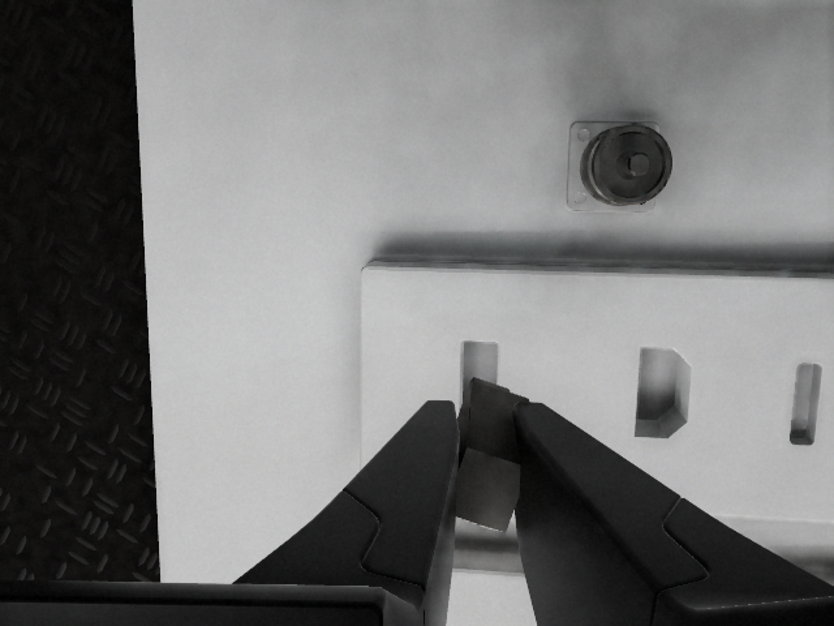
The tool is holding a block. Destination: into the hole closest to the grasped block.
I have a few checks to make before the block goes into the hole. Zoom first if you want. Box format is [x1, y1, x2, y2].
[360, 260, 630, 530]
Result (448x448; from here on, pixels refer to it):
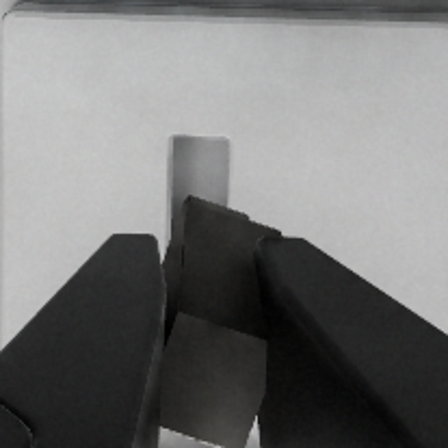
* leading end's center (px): (188, 288)
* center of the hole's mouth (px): (197, 212)
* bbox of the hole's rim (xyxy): [164, 134, 230, 289]
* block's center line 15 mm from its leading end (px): (200, 338)
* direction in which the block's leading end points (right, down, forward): [0.00, -0.14, 0.99]
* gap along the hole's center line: 2.9 cm
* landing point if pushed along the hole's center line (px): (197, 213)
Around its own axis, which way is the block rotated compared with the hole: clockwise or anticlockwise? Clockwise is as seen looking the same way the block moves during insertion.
clockwise
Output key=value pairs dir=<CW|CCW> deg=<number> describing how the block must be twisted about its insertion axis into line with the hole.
dir=CCW deg=17.6
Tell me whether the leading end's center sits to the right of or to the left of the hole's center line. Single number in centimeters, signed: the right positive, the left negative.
0.0
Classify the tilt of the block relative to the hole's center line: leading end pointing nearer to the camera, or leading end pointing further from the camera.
further
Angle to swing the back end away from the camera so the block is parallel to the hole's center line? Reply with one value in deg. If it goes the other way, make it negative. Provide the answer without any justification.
+2.5
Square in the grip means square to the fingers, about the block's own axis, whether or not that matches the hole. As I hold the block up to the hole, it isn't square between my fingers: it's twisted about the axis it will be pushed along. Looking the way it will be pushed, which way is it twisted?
Clockwise
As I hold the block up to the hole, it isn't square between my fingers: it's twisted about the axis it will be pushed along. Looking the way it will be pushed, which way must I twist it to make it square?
Counterclockwise
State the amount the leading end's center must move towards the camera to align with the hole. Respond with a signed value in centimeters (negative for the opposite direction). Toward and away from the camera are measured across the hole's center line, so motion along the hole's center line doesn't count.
0.0
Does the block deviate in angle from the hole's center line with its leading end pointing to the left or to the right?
left
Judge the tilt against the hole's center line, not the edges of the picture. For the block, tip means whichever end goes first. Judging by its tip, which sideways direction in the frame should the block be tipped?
Right
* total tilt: 6.6°
